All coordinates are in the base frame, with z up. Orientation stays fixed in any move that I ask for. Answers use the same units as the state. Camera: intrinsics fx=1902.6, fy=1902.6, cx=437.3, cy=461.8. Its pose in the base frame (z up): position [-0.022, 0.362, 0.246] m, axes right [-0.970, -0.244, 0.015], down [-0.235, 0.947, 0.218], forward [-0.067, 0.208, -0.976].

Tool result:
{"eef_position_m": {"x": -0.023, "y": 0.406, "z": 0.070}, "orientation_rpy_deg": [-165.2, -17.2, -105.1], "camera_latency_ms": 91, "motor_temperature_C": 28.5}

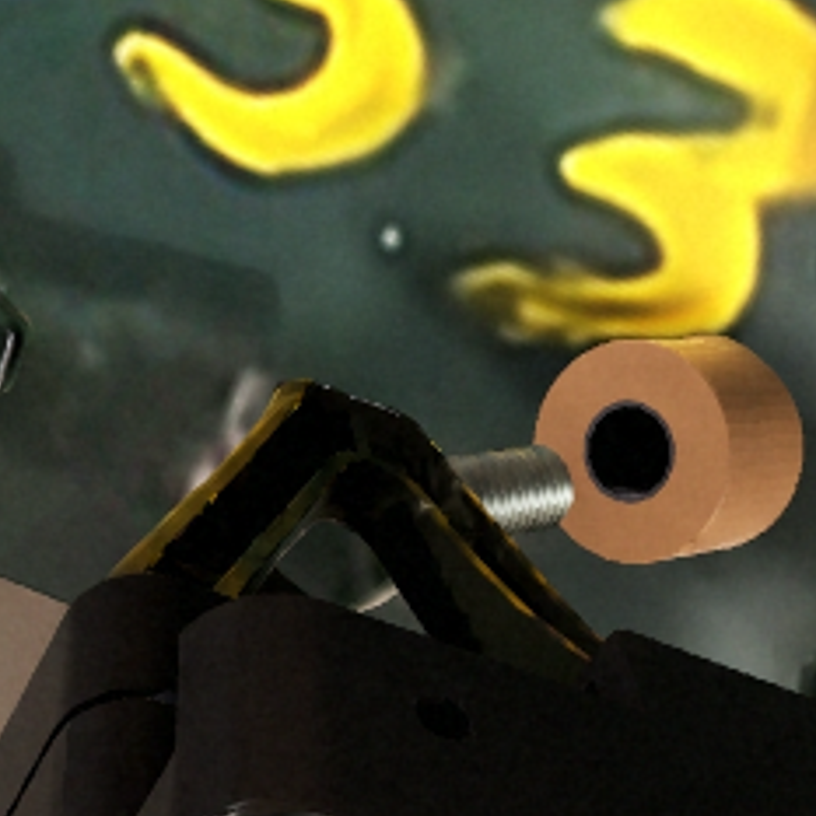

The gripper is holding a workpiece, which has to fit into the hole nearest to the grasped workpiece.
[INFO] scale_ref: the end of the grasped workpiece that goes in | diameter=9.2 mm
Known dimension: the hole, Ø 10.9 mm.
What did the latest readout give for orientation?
[-165.2, -17.2, -105.1]
